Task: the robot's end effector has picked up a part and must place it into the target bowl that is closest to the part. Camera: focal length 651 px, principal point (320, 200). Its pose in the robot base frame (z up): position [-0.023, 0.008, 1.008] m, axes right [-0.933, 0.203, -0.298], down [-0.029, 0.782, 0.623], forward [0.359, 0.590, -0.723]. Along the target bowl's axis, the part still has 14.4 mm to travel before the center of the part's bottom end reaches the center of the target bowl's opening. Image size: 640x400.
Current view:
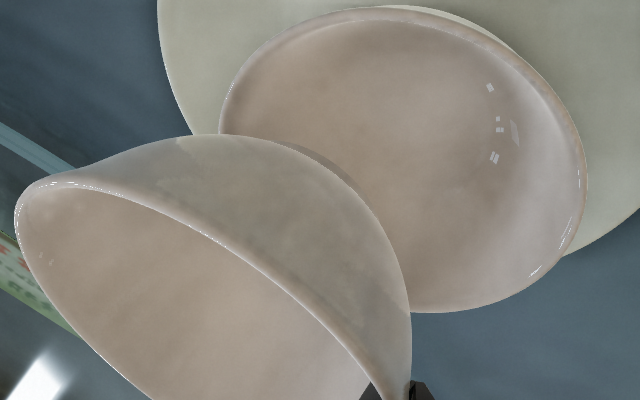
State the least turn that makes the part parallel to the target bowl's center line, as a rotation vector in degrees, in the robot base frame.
[4, -12, 0]

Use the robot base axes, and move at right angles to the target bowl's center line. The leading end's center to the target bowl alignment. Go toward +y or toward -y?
+y

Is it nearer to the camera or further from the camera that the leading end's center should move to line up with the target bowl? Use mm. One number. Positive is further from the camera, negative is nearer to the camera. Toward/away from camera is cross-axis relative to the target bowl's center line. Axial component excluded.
-8.7

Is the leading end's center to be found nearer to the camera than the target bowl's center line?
no

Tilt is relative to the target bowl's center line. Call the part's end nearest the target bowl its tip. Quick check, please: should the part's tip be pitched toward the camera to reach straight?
No

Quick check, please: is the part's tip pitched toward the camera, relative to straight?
Yes

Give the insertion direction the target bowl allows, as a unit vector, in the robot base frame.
[0.00, 0.00, -1.00]
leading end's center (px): (304, 208)
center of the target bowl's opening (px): (388, 186)
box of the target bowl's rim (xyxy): [225, 20, 577, 306]
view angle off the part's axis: 54.8 degrees
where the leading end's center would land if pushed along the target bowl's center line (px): (318, 179)
